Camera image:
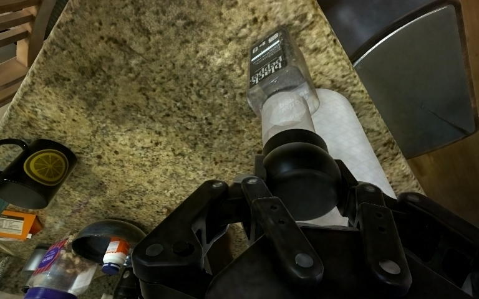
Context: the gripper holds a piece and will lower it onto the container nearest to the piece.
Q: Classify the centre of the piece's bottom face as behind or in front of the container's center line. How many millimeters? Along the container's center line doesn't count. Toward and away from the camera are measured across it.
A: 0.6 mm behind
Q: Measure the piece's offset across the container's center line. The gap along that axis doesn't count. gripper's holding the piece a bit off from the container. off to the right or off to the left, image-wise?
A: to the right
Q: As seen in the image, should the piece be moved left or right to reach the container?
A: Left
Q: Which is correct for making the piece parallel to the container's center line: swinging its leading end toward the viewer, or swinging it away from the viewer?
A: toward
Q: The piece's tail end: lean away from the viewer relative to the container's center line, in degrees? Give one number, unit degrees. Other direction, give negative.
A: -6.3
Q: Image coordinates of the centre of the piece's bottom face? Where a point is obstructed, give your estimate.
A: (294, 155)
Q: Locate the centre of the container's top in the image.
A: (289, 142)
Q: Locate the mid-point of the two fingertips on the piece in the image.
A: (294, 167)
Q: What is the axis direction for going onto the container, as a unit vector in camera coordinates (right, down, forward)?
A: [0.05, -0.69, 0.72]
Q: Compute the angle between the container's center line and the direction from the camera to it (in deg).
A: 42.5
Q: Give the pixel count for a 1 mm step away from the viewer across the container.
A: 0.9
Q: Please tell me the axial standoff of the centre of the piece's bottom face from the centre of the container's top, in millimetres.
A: 14.7
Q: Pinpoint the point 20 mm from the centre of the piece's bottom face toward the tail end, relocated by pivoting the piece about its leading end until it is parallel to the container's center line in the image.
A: (297, 176)
